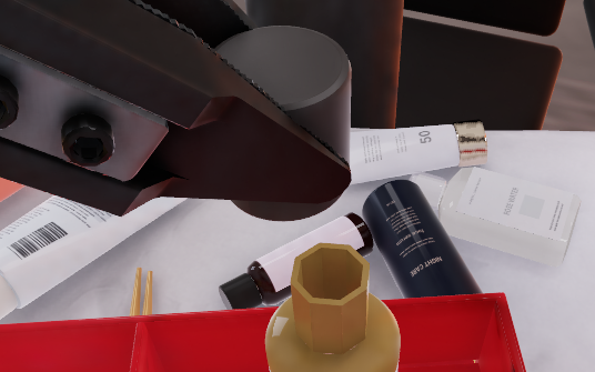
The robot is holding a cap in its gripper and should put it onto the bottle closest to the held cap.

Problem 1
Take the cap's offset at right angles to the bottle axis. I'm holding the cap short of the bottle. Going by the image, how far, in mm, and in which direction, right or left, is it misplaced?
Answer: 7.1 mm, left

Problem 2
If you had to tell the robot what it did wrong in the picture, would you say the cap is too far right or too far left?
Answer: I'd say it's too far left.

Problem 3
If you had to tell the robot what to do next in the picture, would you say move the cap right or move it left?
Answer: I'd say move it right.

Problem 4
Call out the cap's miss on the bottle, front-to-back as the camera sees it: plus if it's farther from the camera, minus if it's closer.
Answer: -3.6 mm
